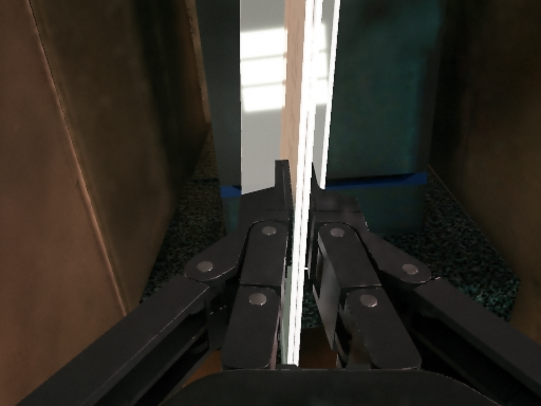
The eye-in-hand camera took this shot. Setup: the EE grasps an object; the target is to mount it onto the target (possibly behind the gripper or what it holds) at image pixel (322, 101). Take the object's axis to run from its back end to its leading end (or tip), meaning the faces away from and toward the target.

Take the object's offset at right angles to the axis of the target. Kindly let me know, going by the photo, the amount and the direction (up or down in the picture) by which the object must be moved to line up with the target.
Down, 24.2 mm
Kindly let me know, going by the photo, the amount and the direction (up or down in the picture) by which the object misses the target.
Up, 24.2 mm
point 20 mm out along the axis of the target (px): (325,110)
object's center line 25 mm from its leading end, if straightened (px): (288,113)
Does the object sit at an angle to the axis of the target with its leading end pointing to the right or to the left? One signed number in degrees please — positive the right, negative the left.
0.5
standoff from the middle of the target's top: 80.3 mm
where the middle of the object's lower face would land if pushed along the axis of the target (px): (282,65)
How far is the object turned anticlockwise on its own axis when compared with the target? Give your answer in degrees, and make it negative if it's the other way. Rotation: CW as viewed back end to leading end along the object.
-5.1
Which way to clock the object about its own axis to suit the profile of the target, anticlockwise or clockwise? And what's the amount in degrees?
5.1 degrees anticlockwise
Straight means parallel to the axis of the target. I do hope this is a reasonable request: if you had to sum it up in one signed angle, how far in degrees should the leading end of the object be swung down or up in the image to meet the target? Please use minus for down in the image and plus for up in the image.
+2.1°
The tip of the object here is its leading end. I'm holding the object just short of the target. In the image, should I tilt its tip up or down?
Up
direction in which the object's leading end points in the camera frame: [0.01, -0.45, 0.90]
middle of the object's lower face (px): (286,98)
